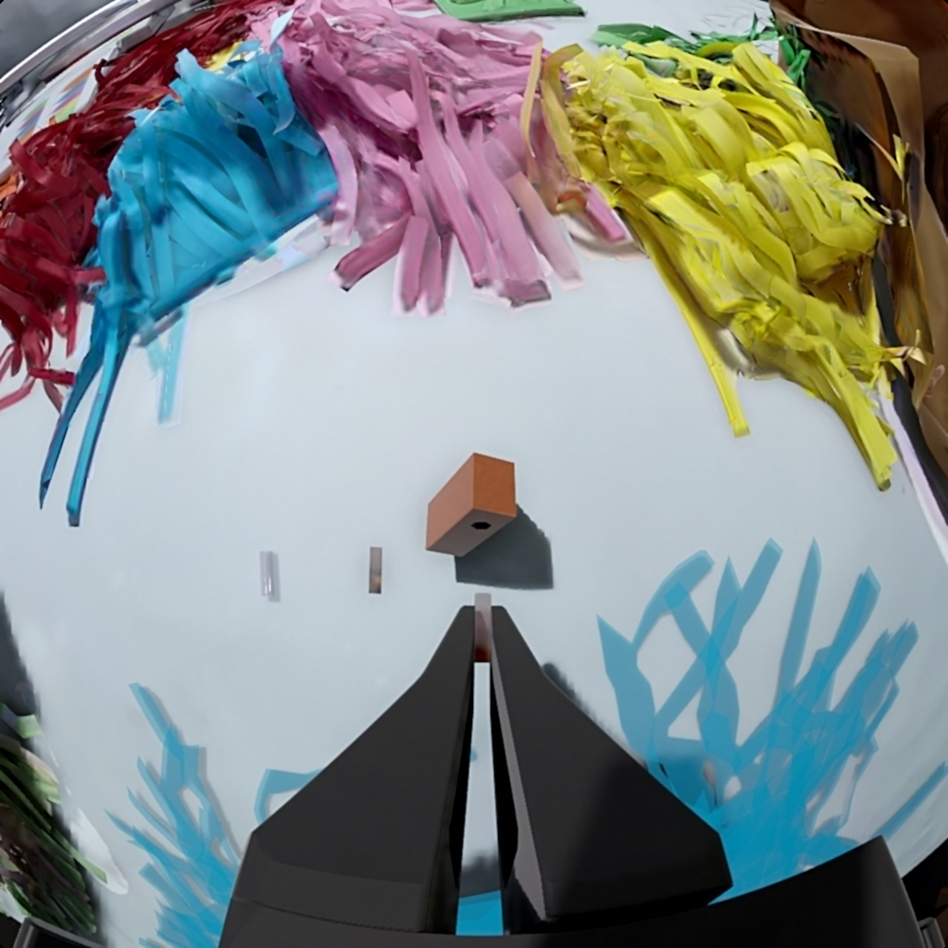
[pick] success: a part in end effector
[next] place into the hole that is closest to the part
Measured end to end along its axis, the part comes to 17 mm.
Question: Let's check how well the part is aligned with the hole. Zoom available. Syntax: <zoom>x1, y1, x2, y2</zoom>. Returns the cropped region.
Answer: <zoom>350, 450, 590, 690</zoom>
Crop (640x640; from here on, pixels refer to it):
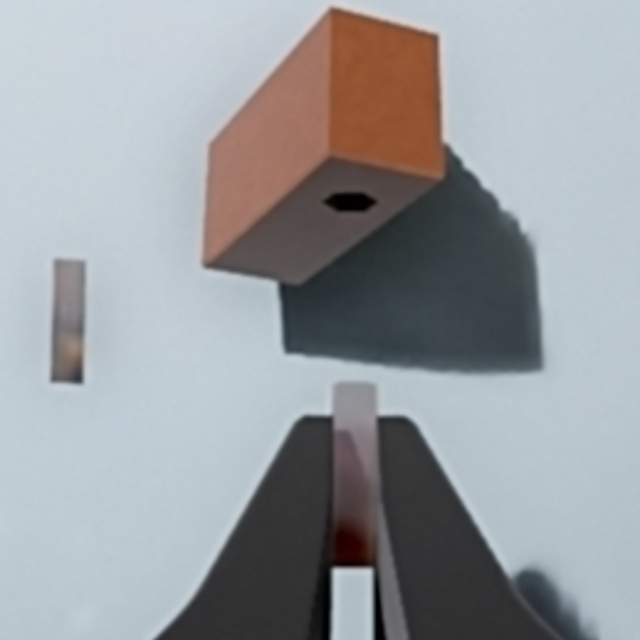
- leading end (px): [354, 384]
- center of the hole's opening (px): [350, 202]
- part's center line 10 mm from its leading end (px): [353, 493]
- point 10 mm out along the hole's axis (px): [349, 297]
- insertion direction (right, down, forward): [0.01, -0.87, 0.50]
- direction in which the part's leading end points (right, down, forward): [0.01, -0.92, 0.40]
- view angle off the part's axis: 81°
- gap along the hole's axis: 0.0193 m
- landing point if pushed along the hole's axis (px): [355, 192]
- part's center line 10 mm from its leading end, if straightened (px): [353, 491]
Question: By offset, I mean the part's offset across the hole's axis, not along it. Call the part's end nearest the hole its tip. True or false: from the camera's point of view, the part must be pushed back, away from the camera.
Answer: True
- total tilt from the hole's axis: 6°
